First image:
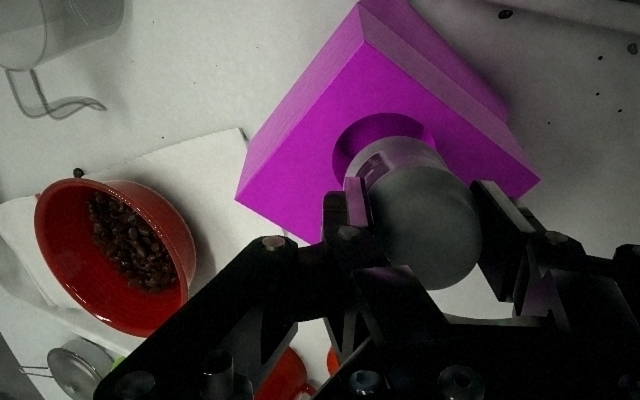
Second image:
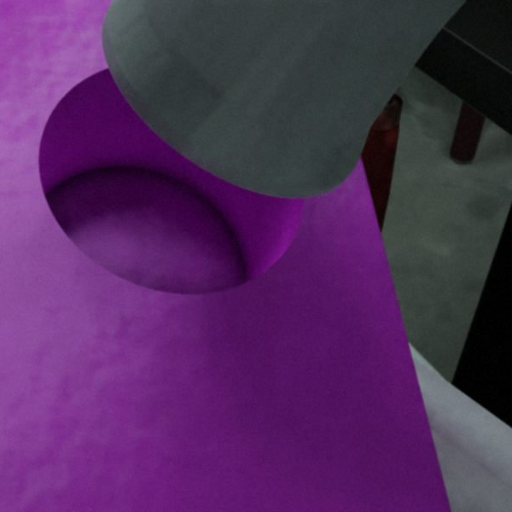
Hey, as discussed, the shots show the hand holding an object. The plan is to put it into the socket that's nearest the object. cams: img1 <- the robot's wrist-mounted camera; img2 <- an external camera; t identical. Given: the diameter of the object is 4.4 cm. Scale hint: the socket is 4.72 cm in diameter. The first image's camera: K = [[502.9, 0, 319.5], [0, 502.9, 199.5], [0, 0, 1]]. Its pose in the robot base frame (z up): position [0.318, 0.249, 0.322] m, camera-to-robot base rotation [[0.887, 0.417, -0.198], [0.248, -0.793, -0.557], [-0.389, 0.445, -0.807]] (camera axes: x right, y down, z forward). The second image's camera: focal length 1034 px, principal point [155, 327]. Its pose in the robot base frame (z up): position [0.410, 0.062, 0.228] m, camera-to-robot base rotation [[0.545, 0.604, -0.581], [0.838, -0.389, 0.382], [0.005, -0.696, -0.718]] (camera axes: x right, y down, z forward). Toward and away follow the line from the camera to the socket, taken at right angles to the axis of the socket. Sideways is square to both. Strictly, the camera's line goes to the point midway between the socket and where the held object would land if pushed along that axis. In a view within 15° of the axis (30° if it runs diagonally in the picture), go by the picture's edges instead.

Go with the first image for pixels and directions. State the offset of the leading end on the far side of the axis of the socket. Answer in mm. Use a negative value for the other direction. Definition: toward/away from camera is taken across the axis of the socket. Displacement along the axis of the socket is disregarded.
-0.4
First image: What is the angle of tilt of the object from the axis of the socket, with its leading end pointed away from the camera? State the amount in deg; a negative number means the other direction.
20
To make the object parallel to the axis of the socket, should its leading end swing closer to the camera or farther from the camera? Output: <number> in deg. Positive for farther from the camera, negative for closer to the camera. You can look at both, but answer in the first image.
-20
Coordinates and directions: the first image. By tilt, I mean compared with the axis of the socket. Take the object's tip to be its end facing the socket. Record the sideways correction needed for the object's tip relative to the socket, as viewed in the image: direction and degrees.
Right, 6°
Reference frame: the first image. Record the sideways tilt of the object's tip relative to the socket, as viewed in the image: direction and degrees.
Left, 6°
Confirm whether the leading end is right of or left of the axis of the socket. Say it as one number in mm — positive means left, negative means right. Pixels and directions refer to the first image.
-3.0
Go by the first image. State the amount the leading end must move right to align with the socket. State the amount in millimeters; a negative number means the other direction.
-3.0
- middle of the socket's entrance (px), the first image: [383, 160]
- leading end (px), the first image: [396, 188]
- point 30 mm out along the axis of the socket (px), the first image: [390, 198]
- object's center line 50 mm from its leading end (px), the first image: [419, 225]
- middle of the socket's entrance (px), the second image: [174, 171]
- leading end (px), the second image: [230, 91]
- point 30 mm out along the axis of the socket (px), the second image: [221, 61]
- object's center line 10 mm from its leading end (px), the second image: [264, 42]
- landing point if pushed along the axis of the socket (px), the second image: [190, 179]
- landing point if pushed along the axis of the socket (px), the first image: [390, 158]
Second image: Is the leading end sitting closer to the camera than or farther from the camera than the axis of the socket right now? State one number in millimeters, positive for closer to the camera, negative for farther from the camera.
0.1
